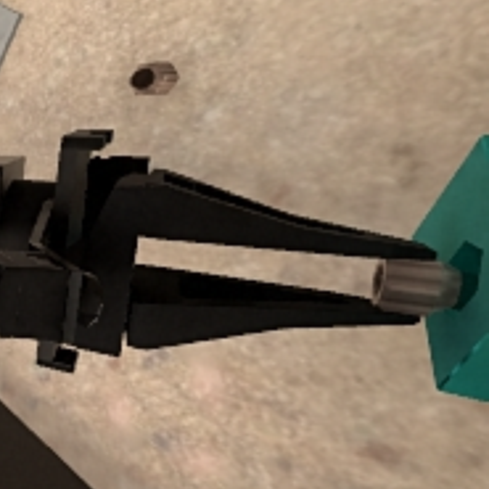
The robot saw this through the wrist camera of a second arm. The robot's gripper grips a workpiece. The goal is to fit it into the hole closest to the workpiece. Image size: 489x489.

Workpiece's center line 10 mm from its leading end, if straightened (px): (405, 280)
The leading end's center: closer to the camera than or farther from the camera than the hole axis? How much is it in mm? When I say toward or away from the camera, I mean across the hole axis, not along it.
1 mm closer
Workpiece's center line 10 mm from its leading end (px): (404, 282)
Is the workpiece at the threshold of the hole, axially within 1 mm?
Yes
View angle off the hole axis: 74°
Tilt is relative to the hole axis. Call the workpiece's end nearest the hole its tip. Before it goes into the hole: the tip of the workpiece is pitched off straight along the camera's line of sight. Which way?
Toward the lens
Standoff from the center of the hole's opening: 1 mm
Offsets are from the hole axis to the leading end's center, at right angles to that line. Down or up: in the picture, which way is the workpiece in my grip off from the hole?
down
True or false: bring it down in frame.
False
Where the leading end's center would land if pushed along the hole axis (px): (458, 289)
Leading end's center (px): (454, 288)
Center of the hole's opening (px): (459, 279)
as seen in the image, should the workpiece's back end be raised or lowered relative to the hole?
it should be raised.
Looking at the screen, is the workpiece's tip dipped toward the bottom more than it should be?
No
